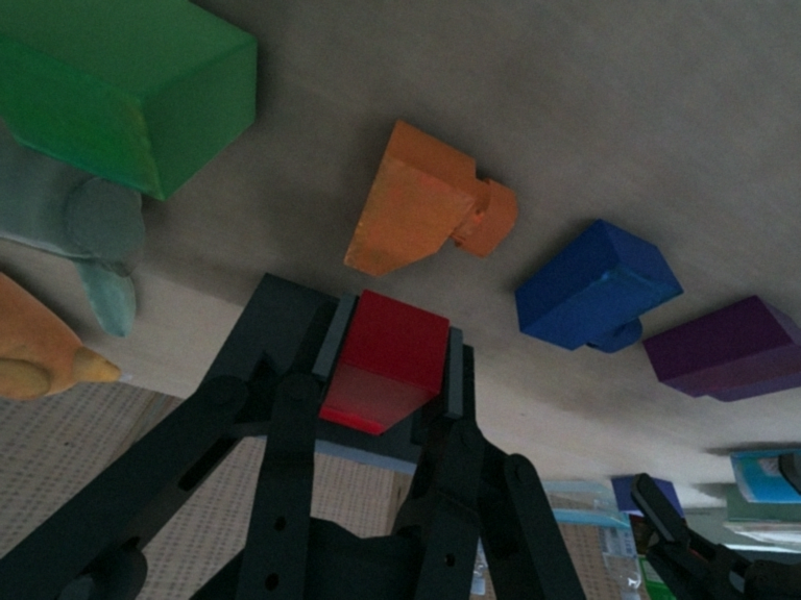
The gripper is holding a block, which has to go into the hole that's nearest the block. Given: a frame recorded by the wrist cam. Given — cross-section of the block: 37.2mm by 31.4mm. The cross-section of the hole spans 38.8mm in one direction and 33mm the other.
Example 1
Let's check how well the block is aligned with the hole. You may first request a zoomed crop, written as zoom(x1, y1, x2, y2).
zoom(260, 290, 480, 510)
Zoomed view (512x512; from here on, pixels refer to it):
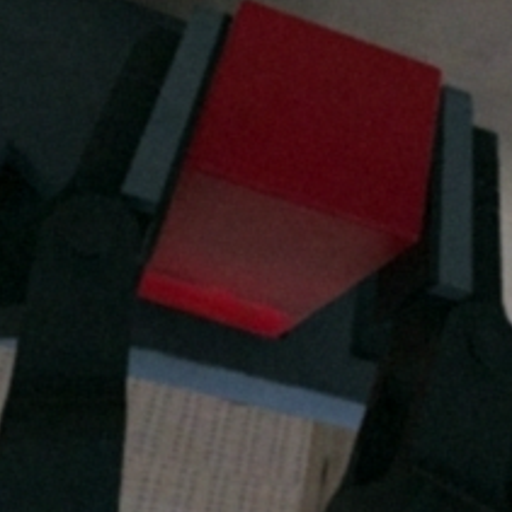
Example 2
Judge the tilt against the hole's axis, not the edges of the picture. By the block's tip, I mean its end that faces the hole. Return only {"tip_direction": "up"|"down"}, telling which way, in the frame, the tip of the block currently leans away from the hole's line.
{"tip_direction": "up"}
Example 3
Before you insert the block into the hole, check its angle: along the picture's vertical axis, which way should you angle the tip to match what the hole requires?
Down
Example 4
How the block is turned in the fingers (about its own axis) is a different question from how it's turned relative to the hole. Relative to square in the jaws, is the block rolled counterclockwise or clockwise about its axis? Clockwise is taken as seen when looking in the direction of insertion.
Clockwise
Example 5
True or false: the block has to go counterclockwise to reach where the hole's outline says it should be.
True.
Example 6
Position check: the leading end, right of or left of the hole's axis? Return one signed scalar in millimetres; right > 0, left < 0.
-2.2
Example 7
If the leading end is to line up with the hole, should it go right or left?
Right
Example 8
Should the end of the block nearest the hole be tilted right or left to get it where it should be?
left
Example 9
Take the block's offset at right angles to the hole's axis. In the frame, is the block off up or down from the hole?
down
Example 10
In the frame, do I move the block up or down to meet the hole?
up
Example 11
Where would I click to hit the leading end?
[224, 257]
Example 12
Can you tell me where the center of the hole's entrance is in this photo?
[230, 257]
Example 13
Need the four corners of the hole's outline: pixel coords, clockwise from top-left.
[178, 180], [306, 220], [286, 339], [141, 301]
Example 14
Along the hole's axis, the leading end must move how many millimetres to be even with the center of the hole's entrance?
2.5 mm
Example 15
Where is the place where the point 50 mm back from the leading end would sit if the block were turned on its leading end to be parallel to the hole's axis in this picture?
[290, 190]
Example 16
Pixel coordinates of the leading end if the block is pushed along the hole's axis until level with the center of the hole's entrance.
[222, 260]
